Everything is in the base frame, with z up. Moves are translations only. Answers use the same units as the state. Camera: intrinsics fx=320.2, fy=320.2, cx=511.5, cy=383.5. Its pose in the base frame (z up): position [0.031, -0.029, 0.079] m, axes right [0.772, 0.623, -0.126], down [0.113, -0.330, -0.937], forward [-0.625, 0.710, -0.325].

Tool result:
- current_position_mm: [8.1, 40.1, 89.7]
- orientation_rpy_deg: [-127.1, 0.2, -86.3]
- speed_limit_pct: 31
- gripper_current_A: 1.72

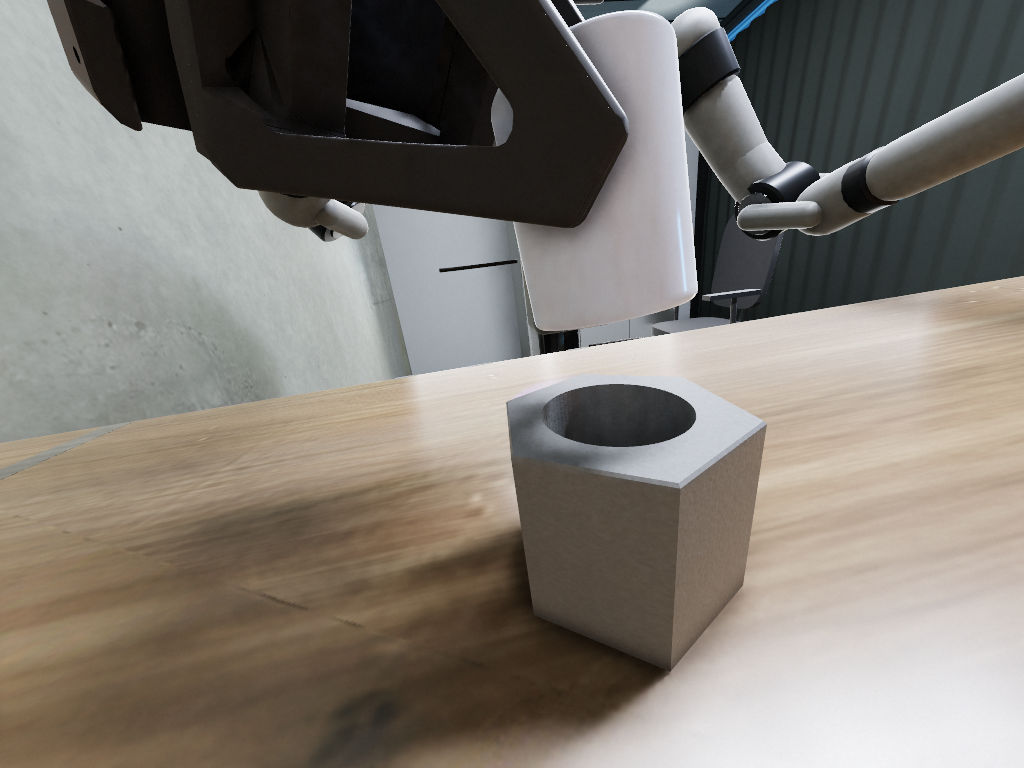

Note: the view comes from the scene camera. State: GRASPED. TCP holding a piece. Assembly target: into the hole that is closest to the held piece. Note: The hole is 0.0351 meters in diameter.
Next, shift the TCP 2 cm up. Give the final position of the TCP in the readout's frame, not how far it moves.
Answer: [8.1, 40.1, 109.7]
